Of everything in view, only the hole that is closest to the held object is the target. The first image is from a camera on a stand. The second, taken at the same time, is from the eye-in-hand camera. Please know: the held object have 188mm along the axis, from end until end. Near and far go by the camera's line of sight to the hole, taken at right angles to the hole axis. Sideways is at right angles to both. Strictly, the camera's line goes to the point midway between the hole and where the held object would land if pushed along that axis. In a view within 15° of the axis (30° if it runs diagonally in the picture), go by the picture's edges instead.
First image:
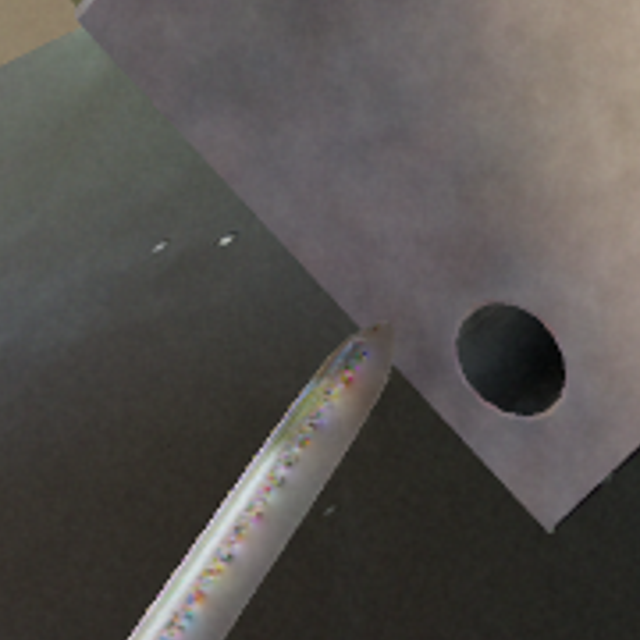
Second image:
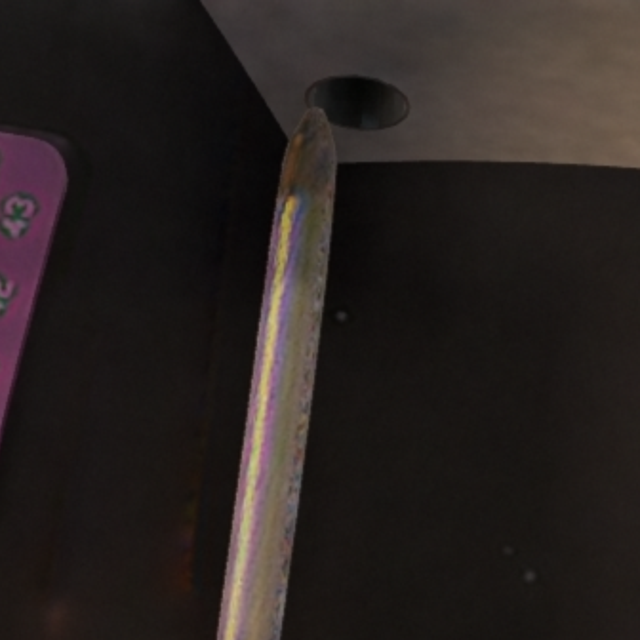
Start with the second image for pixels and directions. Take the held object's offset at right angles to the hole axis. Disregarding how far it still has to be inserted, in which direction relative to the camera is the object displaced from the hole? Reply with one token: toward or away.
toward
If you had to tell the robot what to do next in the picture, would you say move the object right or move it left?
I'd say move it right.
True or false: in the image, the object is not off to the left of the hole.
False
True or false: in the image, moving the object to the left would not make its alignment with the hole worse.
False
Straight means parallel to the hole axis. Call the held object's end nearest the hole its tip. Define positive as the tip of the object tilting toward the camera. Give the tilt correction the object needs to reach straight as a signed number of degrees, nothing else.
-13
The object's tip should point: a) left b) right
a
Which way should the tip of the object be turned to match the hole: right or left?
Left
